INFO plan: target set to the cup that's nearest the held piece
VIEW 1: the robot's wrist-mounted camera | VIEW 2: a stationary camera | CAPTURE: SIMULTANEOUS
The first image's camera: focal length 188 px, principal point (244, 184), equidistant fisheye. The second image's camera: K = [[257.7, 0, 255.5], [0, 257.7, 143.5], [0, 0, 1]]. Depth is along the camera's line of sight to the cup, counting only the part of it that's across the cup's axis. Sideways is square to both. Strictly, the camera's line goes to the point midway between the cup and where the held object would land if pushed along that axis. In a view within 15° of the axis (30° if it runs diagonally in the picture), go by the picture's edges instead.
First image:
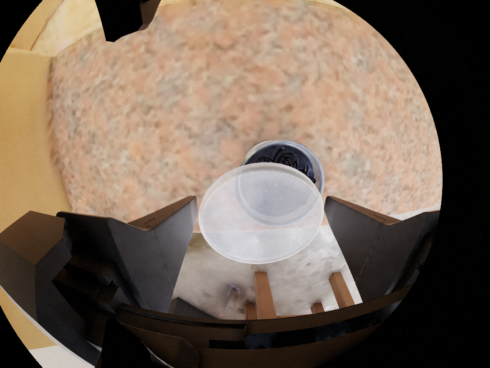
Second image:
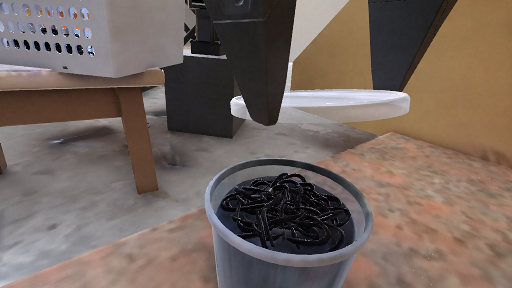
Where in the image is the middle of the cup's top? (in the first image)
(281, 187)
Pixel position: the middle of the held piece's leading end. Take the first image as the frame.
(262, 220)
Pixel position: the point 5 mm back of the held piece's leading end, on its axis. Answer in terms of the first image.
(262, 225)
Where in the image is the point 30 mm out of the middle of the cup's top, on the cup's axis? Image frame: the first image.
(290, 202)
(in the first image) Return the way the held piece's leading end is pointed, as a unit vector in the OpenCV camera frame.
[-0.02, -0.50, 0.87]
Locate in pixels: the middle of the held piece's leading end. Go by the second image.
(313, 108)
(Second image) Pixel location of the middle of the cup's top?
(287, 193)
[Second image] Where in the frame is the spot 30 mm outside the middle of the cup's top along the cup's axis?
(295, 136)
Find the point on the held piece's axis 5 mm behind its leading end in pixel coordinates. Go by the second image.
(313, 98)
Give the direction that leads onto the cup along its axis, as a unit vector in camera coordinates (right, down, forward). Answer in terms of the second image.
[-0.07, 0.91, 0.40]
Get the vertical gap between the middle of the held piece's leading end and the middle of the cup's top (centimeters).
3.8
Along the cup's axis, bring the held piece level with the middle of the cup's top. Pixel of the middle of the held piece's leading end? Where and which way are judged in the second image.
(302, 174)
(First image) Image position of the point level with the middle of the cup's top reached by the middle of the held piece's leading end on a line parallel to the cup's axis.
(257, 197)
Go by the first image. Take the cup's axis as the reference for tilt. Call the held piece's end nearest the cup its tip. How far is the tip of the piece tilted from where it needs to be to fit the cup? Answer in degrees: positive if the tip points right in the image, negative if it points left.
+4°
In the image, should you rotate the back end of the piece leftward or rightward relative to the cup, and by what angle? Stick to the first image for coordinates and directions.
Rightward, 4°
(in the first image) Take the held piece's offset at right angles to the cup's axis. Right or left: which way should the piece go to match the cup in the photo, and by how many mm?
Right, 23 mm
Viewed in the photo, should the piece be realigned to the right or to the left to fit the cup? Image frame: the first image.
Right
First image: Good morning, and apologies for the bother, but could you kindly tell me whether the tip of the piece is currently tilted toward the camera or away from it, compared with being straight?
Toward
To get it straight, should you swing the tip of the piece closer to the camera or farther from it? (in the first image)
farther
